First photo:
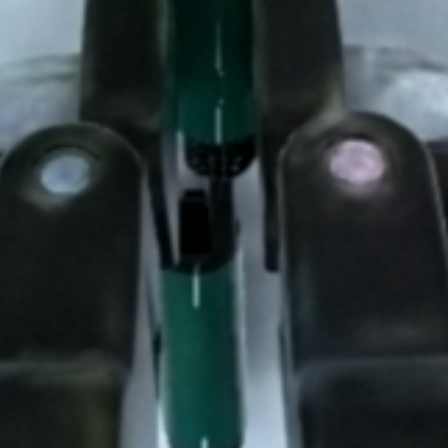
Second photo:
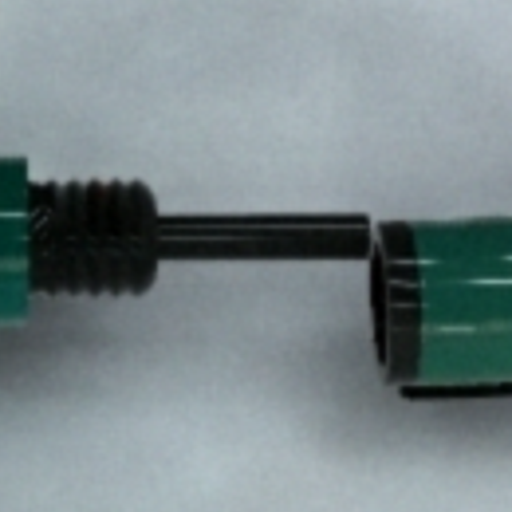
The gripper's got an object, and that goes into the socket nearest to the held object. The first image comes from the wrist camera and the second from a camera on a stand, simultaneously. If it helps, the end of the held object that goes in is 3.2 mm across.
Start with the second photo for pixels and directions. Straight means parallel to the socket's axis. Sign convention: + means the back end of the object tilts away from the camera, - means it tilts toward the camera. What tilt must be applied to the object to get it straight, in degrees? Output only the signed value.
+3

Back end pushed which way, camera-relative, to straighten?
Away from the camera.

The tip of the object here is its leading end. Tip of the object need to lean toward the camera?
Yes

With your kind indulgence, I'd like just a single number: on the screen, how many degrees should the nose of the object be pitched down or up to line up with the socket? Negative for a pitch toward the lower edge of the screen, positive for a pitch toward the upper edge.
+2°

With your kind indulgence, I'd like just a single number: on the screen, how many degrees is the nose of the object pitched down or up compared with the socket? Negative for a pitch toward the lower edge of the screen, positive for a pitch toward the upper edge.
-2°

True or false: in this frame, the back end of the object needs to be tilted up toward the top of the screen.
False

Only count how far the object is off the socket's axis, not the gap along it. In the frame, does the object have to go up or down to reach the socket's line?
It has to go down in the frame.

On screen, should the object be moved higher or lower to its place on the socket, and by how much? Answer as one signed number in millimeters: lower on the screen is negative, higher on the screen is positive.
-4.6 mm

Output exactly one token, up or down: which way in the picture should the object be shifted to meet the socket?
down
